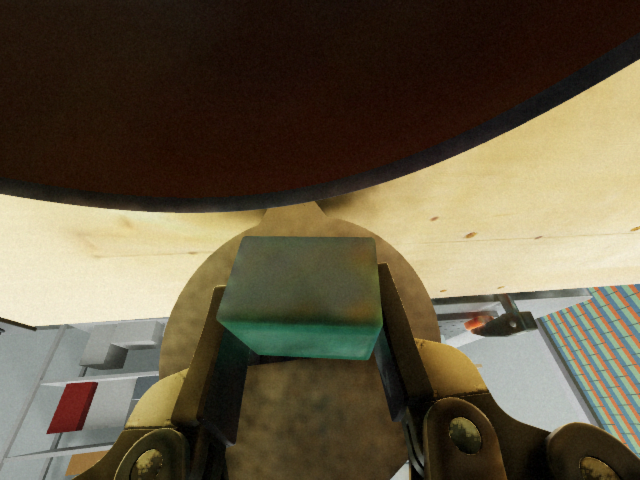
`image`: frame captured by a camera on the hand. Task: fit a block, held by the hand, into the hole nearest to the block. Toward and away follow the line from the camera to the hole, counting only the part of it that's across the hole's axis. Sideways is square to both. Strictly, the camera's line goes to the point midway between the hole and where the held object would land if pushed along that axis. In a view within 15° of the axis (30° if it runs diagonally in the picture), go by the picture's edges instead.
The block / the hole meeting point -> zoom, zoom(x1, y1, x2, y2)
zoom(210, 170, 490, 450)
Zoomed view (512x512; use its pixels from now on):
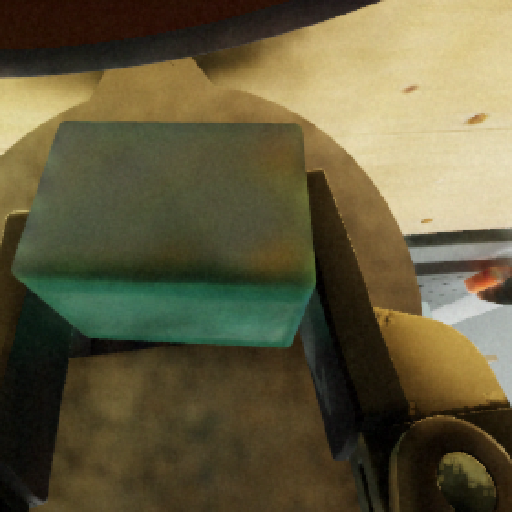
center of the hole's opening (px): (162, 275)
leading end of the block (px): (191, 277)
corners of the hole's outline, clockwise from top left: (71, 226), (245, 204), (268, 333), (64, 359)
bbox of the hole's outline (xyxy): [64, 204, 268, 359]
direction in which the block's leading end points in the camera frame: [0.06, 0.61, 0.79]
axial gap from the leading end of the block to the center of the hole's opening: 10.7 mm
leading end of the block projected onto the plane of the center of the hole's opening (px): (194, 290)
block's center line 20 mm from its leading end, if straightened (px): (183, 245)
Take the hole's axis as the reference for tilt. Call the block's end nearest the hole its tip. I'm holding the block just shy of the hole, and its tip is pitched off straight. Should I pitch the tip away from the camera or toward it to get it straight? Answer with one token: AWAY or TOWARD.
AWAY
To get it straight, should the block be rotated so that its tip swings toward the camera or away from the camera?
Away from the camera
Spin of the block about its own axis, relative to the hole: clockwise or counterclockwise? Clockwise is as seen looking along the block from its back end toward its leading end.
clockwise
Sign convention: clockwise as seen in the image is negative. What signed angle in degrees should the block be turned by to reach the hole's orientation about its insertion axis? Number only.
10
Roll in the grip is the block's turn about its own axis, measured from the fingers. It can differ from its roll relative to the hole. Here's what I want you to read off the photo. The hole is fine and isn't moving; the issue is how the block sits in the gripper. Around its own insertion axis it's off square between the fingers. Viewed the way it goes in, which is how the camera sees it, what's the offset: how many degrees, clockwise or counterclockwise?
9 degrees clockwise
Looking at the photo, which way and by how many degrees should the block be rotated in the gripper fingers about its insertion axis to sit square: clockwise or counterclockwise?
counterclockwise, 9°
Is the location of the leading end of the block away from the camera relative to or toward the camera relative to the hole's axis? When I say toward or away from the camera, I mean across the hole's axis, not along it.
toward
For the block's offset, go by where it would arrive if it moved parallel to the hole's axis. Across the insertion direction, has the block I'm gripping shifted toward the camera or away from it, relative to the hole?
It has shifted toward the camera.
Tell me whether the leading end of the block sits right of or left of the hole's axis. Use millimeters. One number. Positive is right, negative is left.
5.7
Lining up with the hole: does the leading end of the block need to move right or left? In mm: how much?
left, 5.7 mm
